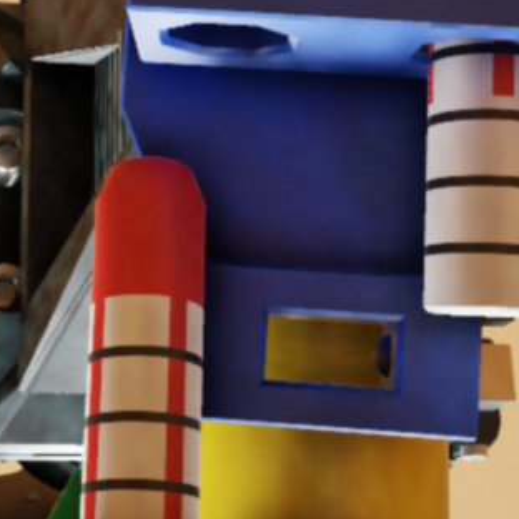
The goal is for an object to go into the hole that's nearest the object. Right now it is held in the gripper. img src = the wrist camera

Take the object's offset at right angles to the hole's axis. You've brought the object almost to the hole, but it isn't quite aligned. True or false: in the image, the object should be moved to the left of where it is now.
False

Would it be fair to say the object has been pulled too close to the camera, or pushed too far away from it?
pushed

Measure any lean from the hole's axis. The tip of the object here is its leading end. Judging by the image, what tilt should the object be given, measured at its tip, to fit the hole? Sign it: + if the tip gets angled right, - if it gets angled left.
2°

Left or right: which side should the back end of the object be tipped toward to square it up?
Left

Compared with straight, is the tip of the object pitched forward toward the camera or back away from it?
The tip is pitched back away from the camera.
